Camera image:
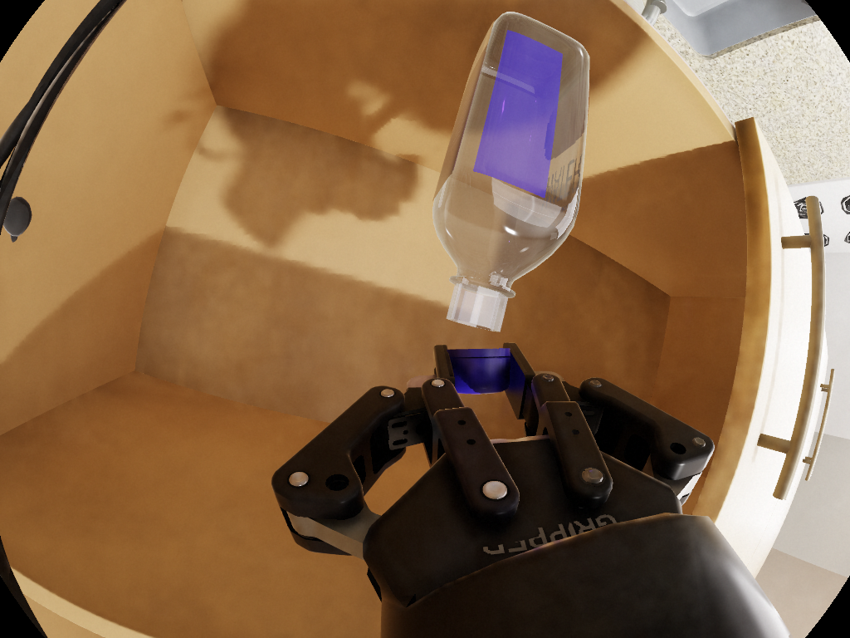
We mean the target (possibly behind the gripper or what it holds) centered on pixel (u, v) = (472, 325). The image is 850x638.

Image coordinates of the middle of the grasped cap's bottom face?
(477, 348)

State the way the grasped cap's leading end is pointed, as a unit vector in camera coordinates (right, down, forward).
[-0.01, -1.00, 0.09]

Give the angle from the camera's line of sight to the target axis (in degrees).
87°

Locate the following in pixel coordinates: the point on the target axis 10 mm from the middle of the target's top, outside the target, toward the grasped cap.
(467, 346)

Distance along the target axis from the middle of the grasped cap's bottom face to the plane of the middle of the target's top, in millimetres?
10.1 mm

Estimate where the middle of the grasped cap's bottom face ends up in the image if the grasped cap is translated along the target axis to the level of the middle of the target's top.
(482, 328)

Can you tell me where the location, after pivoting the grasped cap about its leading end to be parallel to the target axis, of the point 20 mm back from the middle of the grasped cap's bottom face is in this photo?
(466, 389)

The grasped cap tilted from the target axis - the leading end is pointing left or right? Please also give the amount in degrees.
Left, 15°

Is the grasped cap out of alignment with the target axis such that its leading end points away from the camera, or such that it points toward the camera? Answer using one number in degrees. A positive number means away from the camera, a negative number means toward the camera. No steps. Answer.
1
